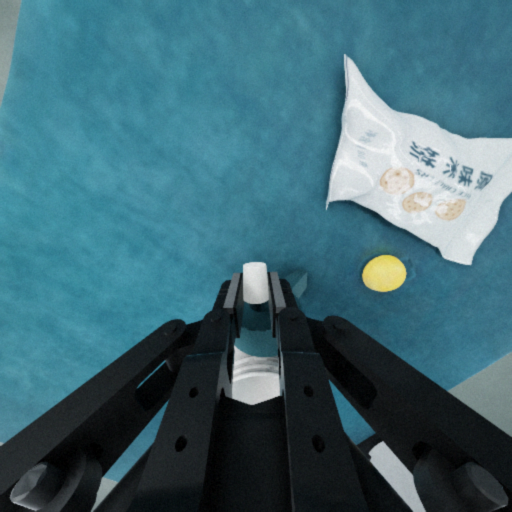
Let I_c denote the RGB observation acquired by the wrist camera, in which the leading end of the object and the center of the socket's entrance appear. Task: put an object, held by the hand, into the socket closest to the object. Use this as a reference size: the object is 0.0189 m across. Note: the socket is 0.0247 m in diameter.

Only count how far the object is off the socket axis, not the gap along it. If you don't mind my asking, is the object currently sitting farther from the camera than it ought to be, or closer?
closer
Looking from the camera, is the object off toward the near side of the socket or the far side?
Near side
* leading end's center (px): (256, 297)
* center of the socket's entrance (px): (263, 302)
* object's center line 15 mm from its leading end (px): (255, 277)
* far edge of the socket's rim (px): (262, 294)
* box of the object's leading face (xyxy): [242, 292, 269, 304]
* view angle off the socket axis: 56°
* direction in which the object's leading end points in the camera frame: [0.05, 0.98, 0.19]
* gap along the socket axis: 15.1 mm
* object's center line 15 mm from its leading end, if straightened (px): (255, 278)
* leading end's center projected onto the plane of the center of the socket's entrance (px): (257, 315)
